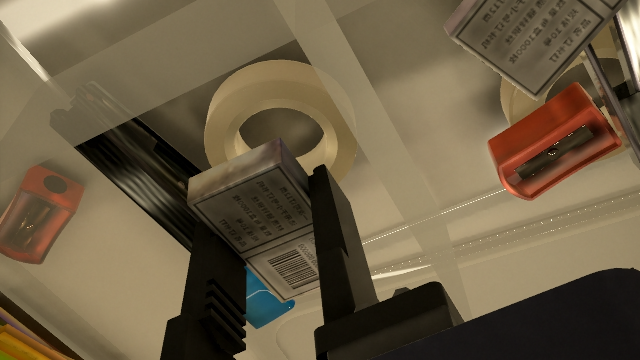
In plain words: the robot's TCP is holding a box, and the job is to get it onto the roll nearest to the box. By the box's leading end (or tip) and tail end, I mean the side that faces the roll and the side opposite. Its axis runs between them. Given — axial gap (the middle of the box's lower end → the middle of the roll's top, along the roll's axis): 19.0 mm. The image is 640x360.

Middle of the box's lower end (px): [280, 214]
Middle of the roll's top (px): [281, 147]
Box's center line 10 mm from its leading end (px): [281, 239]
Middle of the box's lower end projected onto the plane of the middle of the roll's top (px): [281, 173]
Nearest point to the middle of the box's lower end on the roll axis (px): [279, 187]

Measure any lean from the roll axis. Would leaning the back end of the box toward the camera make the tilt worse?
No

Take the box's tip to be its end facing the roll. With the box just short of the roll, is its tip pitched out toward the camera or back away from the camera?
Out toward the camera

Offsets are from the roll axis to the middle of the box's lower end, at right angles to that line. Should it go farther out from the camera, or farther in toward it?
Farther in toward the camera, 10.2 mm.

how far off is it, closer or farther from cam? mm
farther, 10.2 mm

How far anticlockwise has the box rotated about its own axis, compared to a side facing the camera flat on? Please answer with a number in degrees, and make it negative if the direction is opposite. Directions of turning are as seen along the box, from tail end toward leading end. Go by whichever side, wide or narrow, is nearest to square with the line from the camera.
27

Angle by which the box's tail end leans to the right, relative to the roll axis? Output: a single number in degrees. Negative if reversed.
4

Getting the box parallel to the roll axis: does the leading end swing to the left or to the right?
Right
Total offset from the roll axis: 1.02 cm
